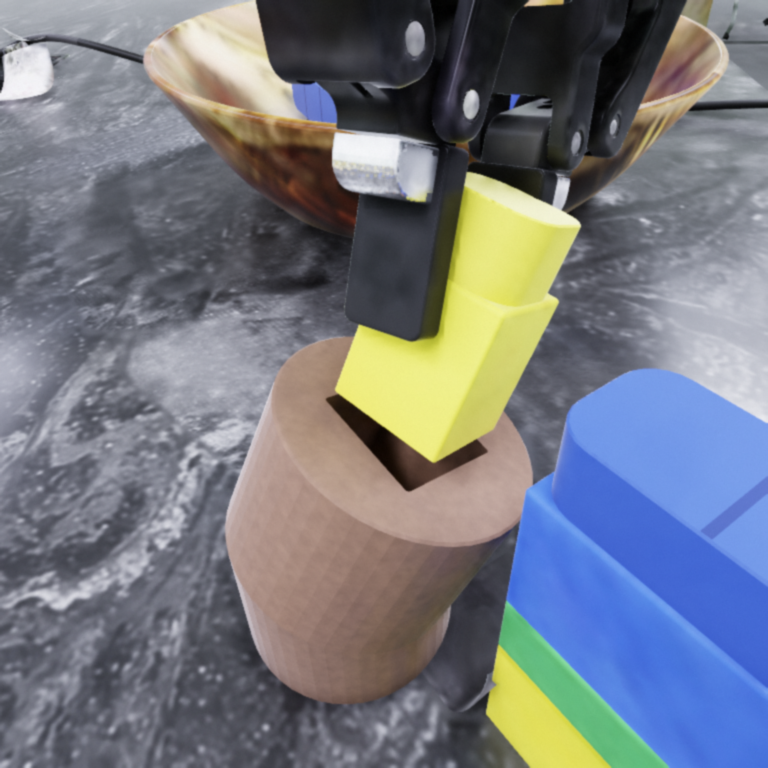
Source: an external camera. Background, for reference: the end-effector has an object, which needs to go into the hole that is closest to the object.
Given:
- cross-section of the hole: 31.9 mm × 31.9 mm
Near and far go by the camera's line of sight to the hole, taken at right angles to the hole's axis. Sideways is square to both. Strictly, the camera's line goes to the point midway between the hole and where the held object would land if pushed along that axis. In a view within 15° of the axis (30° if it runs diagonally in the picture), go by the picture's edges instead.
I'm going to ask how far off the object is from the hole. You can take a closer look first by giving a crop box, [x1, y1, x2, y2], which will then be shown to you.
[130, 40, 600, 510]
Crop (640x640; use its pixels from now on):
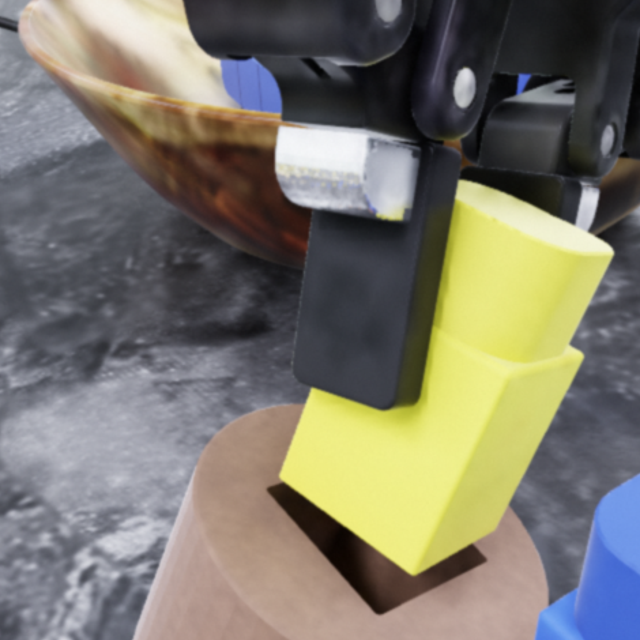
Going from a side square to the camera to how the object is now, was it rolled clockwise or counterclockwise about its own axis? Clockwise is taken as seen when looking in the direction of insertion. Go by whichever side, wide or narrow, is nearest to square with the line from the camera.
clockwise
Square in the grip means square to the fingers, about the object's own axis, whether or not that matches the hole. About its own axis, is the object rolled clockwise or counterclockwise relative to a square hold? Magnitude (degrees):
counterclockwise, 7 deg
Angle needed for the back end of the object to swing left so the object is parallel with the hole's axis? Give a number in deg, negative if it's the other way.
-5
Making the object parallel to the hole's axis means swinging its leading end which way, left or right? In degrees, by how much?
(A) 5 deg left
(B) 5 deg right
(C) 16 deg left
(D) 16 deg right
A
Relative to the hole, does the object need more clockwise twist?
Yes.
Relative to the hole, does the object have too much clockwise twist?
No.
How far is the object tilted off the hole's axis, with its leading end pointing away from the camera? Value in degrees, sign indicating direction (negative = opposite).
-9
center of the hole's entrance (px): [379, 525]
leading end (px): [390, 504]
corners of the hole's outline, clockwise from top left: [264, 488], [381, 451], [489, 560], [378, 616]
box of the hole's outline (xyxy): [264, 451, 489, 616]
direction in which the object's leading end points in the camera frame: [-0.34, 0.83, 0.44]
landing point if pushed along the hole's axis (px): [379, 523]
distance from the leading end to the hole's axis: 0 mm
